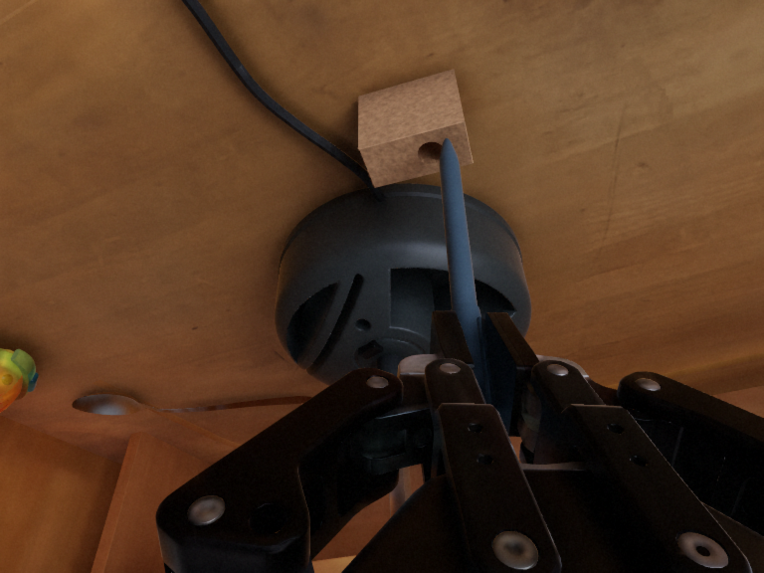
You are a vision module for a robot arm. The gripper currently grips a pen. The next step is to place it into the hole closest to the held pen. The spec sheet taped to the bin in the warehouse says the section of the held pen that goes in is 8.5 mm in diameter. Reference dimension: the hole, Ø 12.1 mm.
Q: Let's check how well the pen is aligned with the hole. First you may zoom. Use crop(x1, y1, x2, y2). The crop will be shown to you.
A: crop(390, 80, 510, 200)
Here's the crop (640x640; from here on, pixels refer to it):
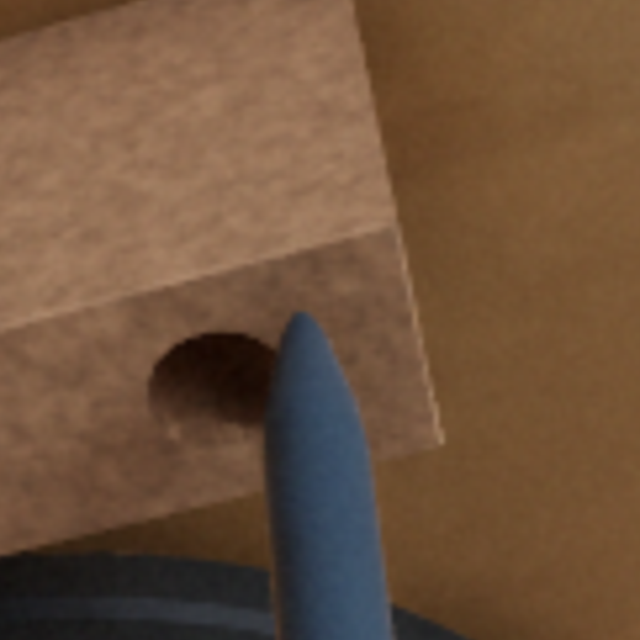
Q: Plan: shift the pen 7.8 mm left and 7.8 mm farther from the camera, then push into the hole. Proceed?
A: Yes. It's already straight, so go ahead.
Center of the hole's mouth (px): (216, 390)
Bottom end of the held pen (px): (300, 319)
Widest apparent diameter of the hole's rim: 143 px
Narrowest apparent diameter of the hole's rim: 115 px
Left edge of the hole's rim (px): (146, 403)
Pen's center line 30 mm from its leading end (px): (327, 563)
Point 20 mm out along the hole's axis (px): (236, 542)
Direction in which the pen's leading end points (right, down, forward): [0.01, -0.79, 0.61]
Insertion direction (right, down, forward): [-0.02, -0.78, 0.63]
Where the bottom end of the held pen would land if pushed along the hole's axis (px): (296, 298)
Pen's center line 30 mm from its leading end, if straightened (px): (338, 556)
